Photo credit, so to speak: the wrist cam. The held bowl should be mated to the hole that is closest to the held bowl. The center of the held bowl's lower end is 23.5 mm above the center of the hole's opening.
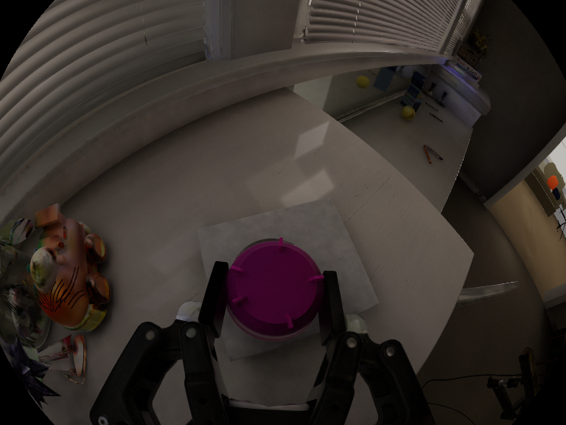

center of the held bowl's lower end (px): (273, 293)
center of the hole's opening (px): (273, 277)
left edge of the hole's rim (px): (230, 275)
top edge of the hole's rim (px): (273, 238)
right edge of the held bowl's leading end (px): (320, 293)
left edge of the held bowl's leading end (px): (224, 290)
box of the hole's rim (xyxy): [230, 238, 314, 320]
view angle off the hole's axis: 13°
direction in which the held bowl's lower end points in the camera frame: [-0.10, 0.51, 0.86]
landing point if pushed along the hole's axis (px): (270, 297)
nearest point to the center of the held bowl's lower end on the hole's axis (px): (275, 270)
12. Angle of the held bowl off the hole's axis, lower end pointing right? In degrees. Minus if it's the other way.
1
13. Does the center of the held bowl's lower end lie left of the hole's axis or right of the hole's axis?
left
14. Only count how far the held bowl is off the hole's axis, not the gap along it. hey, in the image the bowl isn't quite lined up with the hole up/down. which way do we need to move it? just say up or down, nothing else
up
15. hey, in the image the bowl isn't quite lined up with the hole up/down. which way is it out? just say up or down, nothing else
down
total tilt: 2°
